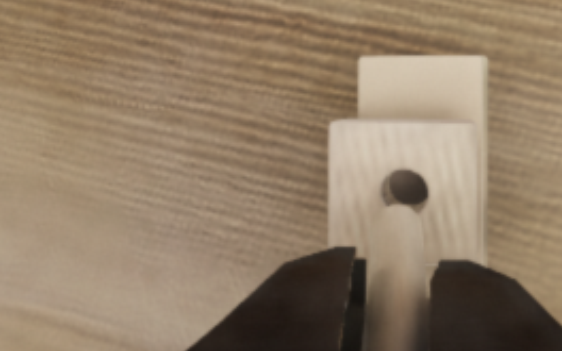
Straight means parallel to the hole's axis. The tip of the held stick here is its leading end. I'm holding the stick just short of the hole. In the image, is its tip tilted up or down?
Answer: Up
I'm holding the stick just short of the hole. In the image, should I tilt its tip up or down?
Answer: Down
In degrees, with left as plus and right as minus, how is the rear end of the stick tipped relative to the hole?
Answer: -6.3°
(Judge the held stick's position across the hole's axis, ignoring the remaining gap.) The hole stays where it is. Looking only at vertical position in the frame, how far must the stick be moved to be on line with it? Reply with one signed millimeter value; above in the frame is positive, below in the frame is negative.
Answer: +4.4 mm
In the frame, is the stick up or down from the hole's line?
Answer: It's down from the line in the frame.
